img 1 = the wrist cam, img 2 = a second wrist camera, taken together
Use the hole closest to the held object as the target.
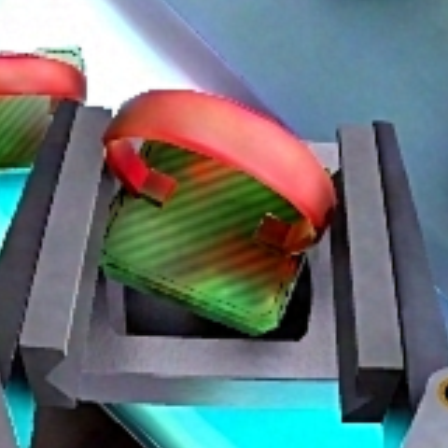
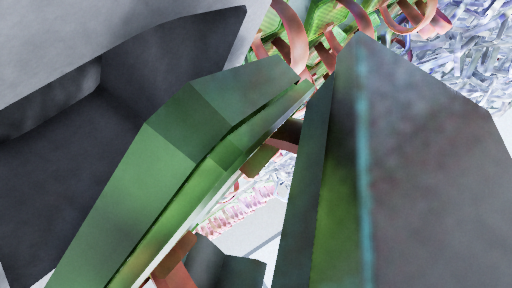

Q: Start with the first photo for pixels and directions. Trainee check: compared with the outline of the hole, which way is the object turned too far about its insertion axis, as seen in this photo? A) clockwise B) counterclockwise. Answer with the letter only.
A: A

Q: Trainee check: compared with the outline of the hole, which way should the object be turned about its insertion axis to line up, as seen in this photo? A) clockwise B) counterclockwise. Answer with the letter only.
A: B

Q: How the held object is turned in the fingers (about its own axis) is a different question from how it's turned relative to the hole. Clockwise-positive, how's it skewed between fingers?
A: +19°

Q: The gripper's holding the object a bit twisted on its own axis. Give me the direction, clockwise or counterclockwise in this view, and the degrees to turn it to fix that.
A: Counterclockwise, 19°

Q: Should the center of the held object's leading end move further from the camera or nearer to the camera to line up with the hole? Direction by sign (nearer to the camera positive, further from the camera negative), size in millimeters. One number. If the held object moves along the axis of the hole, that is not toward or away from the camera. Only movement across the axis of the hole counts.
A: 3.1

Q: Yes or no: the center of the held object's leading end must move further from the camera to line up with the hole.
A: no

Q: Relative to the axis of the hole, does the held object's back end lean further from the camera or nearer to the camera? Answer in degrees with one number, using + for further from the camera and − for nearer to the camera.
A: 1

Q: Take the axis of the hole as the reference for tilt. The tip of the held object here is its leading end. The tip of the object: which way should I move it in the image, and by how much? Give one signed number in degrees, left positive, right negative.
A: -4°

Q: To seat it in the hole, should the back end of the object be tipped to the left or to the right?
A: left
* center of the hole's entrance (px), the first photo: x=211, y=250
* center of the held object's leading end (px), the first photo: x=213, y=229
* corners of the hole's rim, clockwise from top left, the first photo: x=114, y=166, x=319, y=172, x=319, y=341, x=97, y=333
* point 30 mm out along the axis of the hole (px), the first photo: x=204, y=199
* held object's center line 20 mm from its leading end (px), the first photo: x=215, y=192
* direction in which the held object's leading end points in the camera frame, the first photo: [-0.11, 0.43, 0.89]
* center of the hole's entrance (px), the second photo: x=130, y=154
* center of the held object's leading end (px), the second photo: x=168, y=166
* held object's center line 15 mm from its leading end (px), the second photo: x=235, y=226
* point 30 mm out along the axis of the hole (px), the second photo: x=272, y=277
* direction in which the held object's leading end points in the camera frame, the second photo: [-0.75, -0.66, 0.04]
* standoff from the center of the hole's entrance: 5.6 mm
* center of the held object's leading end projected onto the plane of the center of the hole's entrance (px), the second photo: x=144, y=146
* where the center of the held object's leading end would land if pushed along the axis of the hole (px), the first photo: x=214, y=238

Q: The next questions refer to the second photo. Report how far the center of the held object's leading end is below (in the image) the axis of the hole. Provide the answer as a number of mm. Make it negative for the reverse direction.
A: -2.5

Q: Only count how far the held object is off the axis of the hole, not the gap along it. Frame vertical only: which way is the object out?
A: Toward the top
